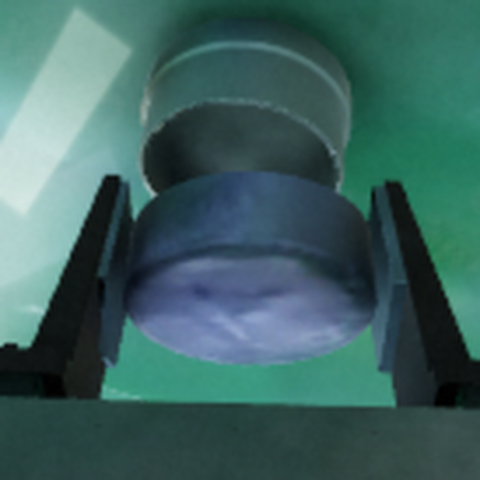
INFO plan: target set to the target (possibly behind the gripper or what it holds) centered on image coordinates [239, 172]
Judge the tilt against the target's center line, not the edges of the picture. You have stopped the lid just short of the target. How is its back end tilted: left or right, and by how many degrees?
Right, 4°
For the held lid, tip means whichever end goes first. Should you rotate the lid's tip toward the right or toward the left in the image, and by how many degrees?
Toward the right, 4°
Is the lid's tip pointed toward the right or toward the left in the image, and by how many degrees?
Toward the left, 4°
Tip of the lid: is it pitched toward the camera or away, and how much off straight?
Toward, 3°
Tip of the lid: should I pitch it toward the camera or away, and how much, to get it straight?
Away, 3°
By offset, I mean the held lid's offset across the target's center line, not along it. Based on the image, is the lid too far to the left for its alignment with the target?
No
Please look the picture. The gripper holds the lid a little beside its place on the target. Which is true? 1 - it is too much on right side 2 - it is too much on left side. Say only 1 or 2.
1
